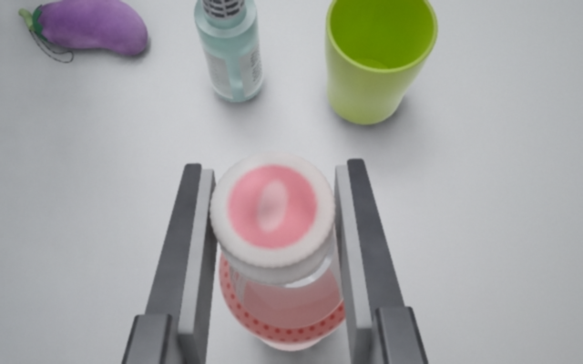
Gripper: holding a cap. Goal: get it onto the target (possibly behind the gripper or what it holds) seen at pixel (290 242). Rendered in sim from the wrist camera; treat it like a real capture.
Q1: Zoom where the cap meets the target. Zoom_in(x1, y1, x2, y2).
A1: zoom_in(130, 84, 410, 364)
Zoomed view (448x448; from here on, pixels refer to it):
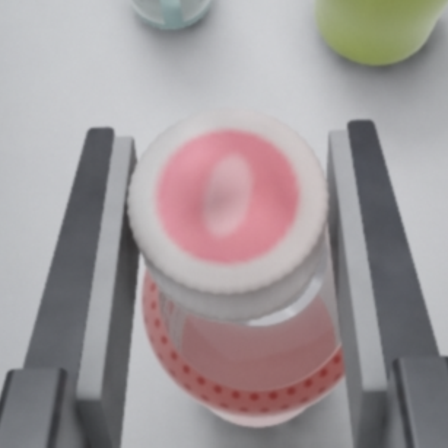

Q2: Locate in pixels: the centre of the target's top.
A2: x=256, y=254

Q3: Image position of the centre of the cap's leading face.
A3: x=232, y=232

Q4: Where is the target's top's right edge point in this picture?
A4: x=328, y=254

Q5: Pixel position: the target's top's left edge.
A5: x=185, y=254

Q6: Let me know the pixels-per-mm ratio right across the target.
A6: 4.7

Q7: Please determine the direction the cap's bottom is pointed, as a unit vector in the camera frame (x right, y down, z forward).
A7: [0.01, 0.39, 0.92]

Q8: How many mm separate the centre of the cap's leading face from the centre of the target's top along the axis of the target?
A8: Can't tell exactly when looking along the axis: about 34 to 53 mm. A side view would settle it.

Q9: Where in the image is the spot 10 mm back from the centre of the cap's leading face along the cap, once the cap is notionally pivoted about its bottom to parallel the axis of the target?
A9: x=231, y=217

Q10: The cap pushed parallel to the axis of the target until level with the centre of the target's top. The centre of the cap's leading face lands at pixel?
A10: x=237, y=279

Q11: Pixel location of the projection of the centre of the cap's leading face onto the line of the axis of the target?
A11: x=257, y=200

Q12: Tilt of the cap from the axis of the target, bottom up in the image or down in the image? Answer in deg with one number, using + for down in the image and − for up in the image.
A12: 4.2

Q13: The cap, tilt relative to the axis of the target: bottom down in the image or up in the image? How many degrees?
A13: 4.2° down

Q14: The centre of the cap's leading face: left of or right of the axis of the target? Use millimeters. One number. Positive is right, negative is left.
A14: -4.1

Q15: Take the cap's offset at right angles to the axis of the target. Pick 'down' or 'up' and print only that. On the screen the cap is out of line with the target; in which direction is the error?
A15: down
